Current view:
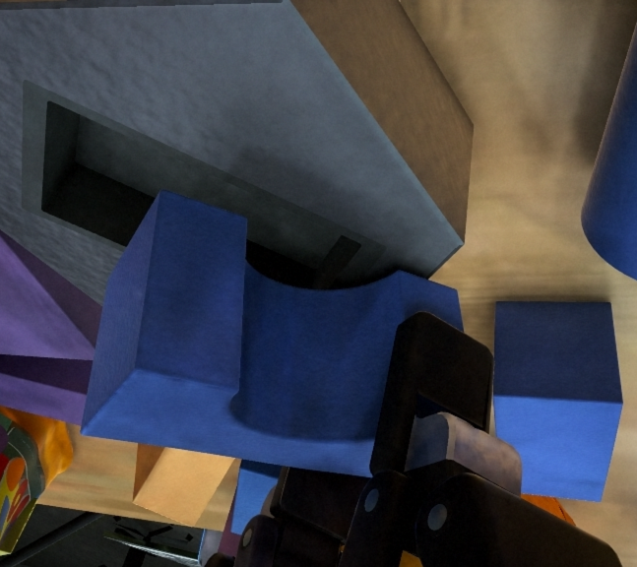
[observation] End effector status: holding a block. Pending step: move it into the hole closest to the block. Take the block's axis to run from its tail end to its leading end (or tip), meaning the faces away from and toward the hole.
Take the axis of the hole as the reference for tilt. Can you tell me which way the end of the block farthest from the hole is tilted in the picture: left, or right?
Right
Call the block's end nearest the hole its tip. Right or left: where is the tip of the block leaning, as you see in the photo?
left
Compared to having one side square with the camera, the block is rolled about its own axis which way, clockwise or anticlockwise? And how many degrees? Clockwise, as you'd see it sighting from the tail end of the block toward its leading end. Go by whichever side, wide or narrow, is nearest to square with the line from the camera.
Clockwise, 29.1 deg
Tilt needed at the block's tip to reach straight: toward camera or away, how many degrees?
Away, 2.8°
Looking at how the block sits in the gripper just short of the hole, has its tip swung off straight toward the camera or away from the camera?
Its tip has swung 2.8° toward the camera.
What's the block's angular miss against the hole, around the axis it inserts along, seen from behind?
9.0 degrees clockwise
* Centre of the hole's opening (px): (192, 226)
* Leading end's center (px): (285, 282)
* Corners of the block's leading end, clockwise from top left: (161, 185), (459, 288), (367, 346), (106, 277)
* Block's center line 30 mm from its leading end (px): (284, 404)
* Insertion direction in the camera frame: [0.22, -0.76, 0.61]
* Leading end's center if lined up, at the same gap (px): (178, 256)
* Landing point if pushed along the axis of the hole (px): (295, 251)
